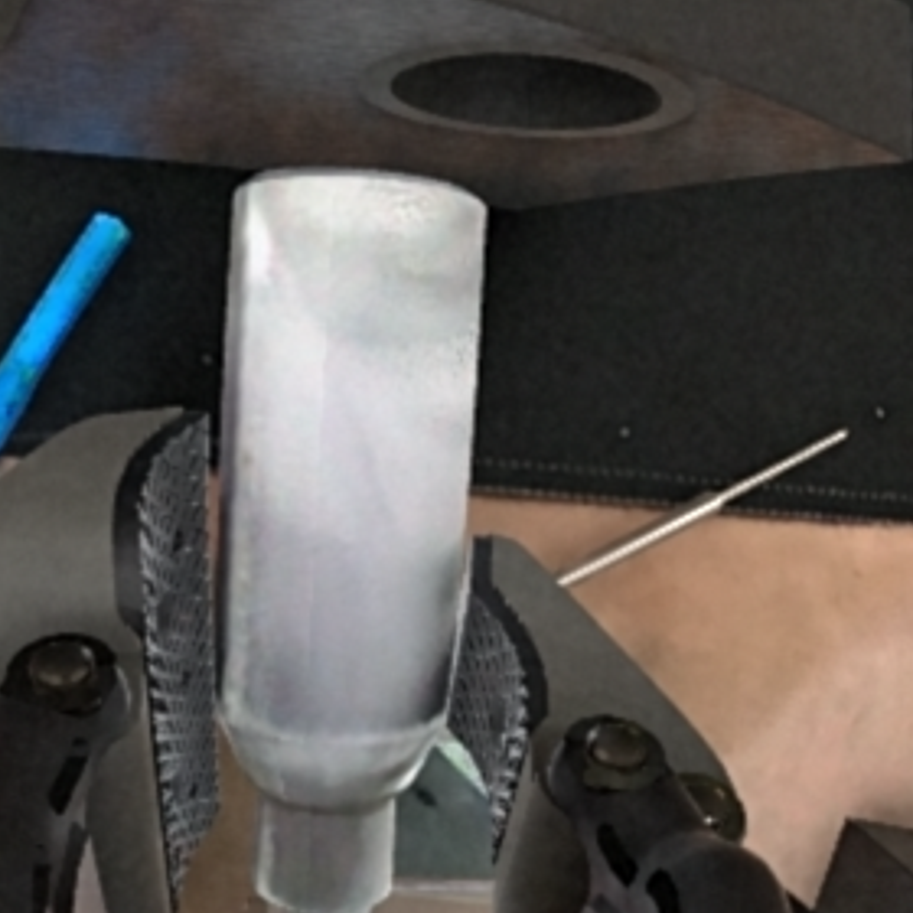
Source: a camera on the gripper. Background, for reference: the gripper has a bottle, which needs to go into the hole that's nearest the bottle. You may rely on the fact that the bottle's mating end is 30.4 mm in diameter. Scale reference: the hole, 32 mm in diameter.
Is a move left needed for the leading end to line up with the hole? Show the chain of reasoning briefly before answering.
Leading end at x=359, y=182, hole at x=525, y=96
Gap along the axis ≈ 10.8 mm
Pushed straight in, it lands at x=364, y=99
Its miss has a component of 161.1 px left
Scale that way ≈ 8.32 px/mm
Offset = 161.1 / 8.32 = 19.4 mm
Final answer: No
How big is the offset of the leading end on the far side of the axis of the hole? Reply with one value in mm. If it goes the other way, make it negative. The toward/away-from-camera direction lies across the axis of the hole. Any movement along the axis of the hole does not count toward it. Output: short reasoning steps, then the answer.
Leading end at x=359, y=182, hole at x=525, y=96
Gap along the axis ≈ 10.8 mm
Pushed straight in, it lands at x=364, y=99
Its miss has a component of 13.1 px to the far side
Scale that way ≈ 2.22 px/mm
Offset = 13.1 / 2.22 = 5.9 mm
Final answer: +5.9
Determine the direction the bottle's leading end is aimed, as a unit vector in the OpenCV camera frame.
[0.06, -0.98, -0.18]
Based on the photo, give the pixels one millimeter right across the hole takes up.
8.5
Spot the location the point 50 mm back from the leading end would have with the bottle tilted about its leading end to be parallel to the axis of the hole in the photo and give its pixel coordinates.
x=337, y=583
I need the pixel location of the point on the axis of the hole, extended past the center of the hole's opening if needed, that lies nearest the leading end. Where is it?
x=522, y=182
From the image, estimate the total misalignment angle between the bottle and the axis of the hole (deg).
0°
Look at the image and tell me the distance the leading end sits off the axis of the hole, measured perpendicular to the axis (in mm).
20.2 mm
